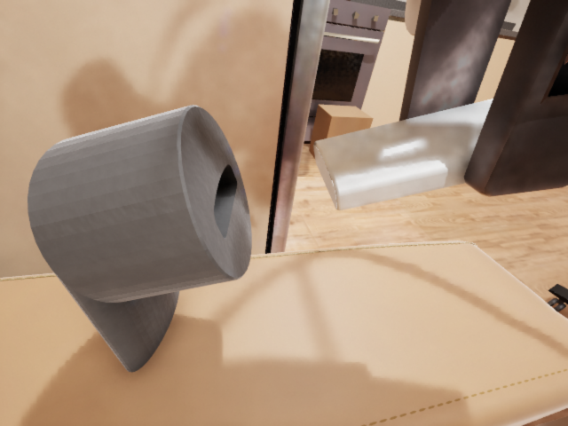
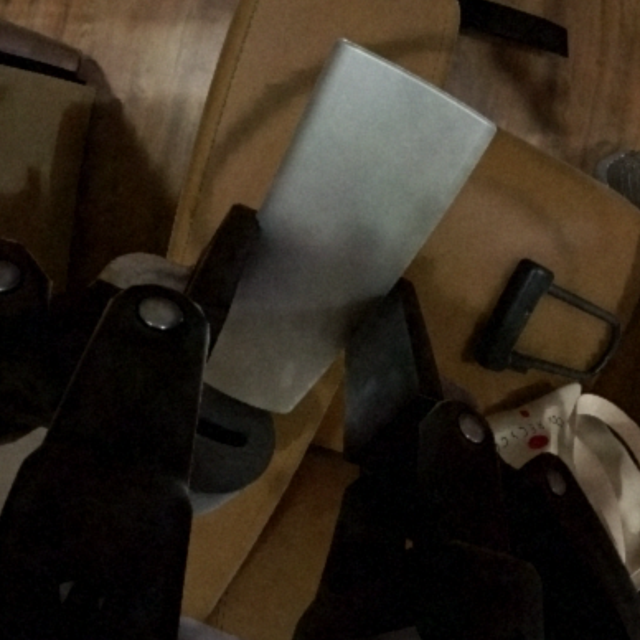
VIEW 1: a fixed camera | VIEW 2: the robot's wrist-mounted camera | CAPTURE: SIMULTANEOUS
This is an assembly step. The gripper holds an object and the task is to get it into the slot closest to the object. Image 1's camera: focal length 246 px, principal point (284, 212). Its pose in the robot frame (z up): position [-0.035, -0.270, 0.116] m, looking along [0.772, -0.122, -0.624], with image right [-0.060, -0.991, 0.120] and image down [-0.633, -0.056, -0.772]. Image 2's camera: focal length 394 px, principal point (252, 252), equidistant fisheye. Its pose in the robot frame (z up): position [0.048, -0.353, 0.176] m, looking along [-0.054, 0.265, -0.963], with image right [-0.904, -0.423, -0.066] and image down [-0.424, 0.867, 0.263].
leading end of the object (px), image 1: (322, 168)
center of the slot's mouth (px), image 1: (226, 193)
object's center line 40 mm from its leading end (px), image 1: (461, 136)
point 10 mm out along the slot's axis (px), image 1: (256, 186)
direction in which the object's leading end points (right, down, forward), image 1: [-0.97, 0.22, 0.06]
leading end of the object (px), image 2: (241, 387)
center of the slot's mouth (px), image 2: (206, 422)
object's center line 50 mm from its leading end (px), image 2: (322, 258)
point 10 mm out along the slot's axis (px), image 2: (215, 410)
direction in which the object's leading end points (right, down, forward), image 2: [-0.35, 0.75, 0.56]
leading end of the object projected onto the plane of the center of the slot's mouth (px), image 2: (209, 429)
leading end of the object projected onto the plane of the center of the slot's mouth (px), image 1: (223, 191)
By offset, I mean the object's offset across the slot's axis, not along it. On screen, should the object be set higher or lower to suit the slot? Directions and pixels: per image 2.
higher
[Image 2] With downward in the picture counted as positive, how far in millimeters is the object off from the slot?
+2.4 mm
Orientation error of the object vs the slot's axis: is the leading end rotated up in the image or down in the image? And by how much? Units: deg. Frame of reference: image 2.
down, 1°
